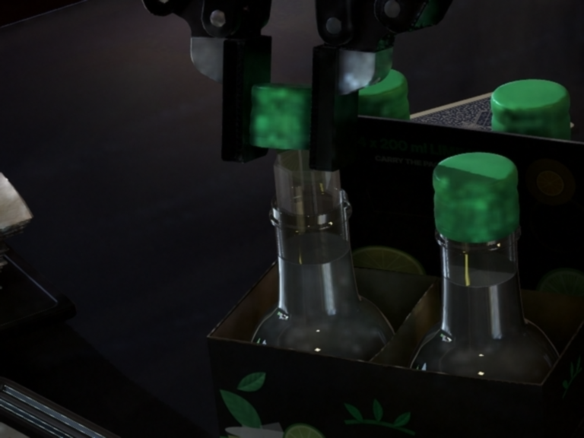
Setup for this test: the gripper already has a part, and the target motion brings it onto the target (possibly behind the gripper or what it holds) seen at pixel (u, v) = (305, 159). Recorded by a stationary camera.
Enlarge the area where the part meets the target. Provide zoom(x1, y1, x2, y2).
zoom(210, 20, 380, 190)
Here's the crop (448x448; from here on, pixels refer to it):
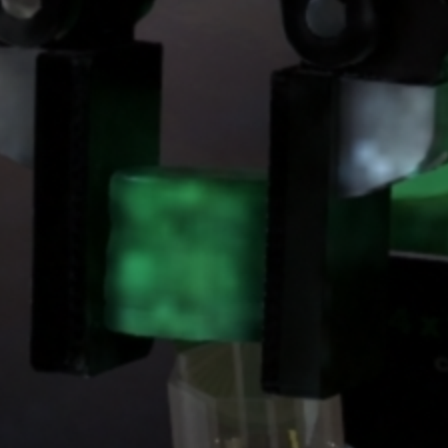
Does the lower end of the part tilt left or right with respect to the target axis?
Left
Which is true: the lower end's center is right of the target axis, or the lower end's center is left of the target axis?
Left
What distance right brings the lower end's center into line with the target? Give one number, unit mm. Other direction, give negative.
4.5
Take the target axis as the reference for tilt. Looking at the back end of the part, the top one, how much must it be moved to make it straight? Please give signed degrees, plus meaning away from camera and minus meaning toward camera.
-19°
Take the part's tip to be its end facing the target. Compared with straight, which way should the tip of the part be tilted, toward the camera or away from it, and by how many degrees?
Away from the camera, 19°
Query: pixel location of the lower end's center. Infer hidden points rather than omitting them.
[210, 331]
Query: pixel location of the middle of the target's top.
[252, 367]
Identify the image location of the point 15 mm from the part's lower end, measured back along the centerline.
[216, 204]
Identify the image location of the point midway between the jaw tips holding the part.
[206, 376]
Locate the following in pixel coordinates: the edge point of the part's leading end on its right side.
[318, 336]
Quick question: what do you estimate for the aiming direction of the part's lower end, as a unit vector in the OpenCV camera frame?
[-0.04, 0.99, 0.13]
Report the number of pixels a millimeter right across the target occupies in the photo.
8.5
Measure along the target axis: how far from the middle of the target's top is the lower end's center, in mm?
4.8 mm
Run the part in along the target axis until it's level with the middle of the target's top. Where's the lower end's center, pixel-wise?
[214, 369]
